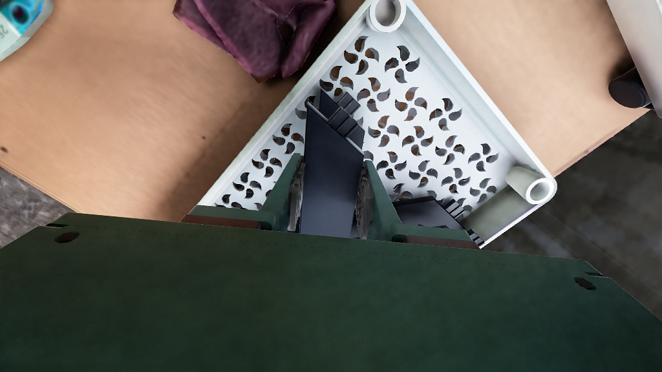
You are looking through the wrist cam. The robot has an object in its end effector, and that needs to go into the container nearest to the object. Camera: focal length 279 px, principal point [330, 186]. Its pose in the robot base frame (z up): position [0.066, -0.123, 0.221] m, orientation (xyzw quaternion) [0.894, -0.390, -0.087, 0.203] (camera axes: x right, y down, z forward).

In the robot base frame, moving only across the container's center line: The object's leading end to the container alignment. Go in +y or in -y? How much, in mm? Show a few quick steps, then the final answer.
Move right ≈ 0.3 mm, along [0.65, -0.76, 0.00]
Move away from the camera ≈ -1.6 mm, along [-0.76, -0.65, 0.00]
y: 0.3 × -0.76 + -1.6 × -0.65 = 0.8 mm
Final answer: +y, 0.8 mm

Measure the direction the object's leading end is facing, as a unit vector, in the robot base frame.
[0.07, 0.04, -1.00]

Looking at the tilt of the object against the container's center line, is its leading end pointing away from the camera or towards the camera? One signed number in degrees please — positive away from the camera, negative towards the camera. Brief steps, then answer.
Leading end at [321, 258]
10 mm back along its center line: [321, 269]
If it were straight, that would be at [321, 268]
The difference has a component of 1.0 px away from the camera
At about 1.16 px/mm, that's 1.0 / 1.16 = 0.9 mm
Its rear end leans asin(0.9 / 10) = 5° that way, so its leading end points towards the camera
Final answer: -5

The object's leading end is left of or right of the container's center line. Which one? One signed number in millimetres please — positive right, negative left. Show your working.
Leading end at [321, 258], container at [322, 246]
Gap along the axis ≈ 11.2 mm
Pushed straight in, it lands at [322, 248]
Its miss has a component of 0.5 px left
Scale that way ≈ 1.36 px/mm
Offset = 0.5 / 1.36 = 0.4 mm
Final answer: -0.4

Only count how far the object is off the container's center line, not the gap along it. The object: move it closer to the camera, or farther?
Closer

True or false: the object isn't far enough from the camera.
False

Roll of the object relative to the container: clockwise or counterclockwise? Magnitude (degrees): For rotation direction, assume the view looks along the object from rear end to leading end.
0°
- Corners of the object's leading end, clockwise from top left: [320, 86], [492, 247], [322, 352], [163, 268]
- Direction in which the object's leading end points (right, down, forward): [0.01, -0.50, 0.86]
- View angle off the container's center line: 38°
